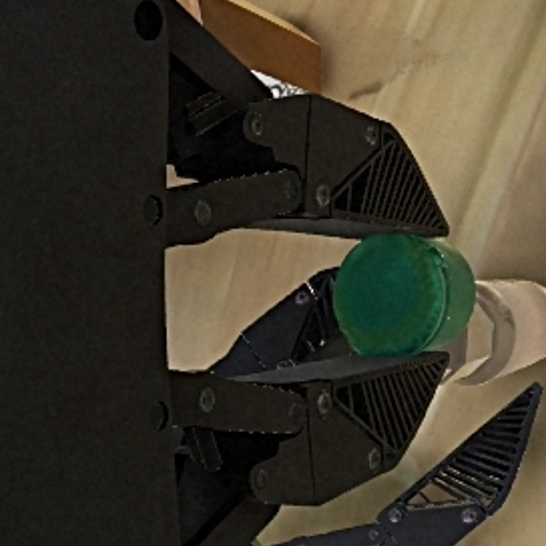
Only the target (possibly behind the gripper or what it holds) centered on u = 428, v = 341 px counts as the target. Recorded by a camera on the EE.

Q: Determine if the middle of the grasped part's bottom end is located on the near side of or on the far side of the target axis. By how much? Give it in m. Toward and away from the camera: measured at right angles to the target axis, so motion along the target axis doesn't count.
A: near side, 0.0036 m
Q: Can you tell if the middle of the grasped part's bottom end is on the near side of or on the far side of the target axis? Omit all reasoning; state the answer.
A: near side
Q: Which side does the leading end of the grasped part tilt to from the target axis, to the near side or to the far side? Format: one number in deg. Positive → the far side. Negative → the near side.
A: 0
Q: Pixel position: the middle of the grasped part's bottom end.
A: (426, 294)
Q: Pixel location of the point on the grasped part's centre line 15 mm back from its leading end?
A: (402, 295)
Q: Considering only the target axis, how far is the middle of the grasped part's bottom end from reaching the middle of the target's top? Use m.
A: 0.0054 m
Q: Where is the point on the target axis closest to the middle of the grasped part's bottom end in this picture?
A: (420, 343)
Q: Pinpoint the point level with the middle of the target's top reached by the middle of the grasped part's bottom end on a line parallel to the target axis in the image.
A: (433, 293)
